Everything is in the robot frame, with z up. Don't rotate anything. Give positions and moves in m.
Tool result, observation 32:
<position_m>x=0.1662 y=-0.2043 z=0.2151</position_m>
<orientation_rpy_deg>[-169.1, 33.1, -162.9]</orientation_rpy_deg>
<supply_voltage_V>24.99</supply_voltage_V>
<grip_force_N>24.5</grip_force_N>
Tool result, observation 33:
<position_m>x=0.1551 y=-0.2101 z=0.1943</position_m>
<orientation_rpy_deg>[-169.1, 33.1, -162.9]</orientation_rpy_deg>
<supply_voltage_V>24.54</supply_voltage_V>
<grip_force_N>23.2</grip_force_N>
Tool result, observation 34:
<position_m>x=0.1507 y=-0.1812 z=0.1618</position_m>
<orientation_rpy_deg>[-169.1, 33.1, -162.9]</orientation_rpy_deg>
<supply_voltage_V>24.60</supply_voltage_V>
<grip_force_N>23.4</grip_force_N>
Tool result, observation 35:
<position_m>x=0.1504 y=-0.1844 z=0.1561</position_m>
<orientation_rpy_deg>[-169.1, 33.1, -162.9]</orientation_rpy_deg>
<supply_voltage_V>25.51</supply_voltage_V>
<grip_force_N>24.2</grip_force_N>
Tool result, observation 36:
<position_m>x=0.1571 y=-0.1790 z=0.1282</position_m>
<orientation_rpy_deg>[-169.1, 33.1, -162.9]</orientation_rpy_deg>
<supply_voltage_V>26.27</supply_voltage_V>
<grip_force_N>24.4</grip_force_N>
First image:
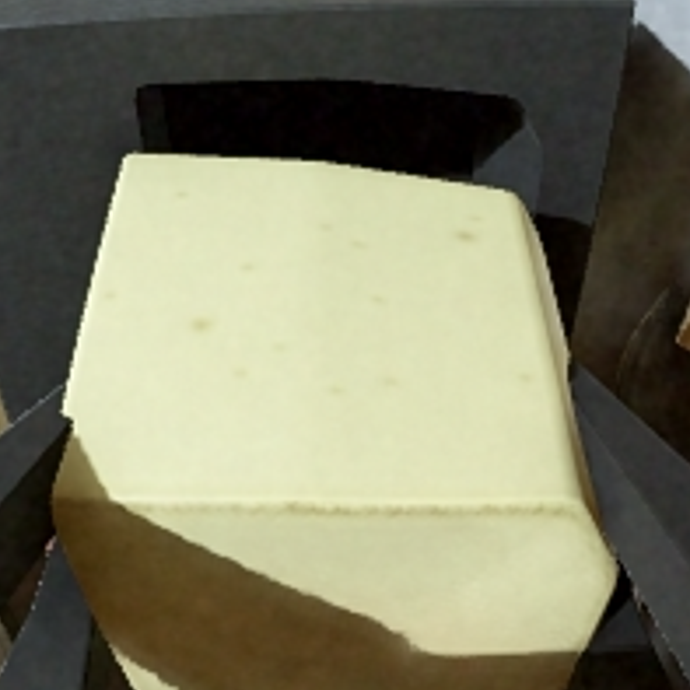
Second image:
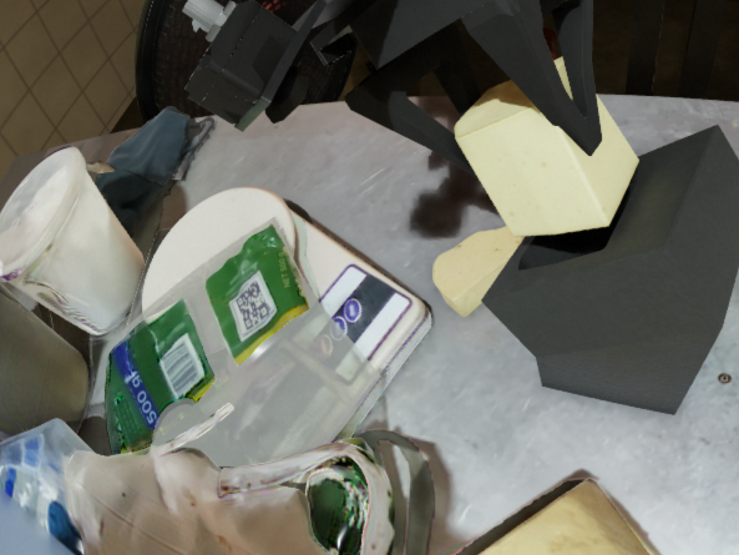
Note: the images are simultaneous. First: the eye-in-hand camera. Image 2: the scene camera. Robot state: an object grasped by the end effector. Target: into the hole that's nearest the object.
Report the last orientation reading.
[-169.1, 33.1, -162.9]
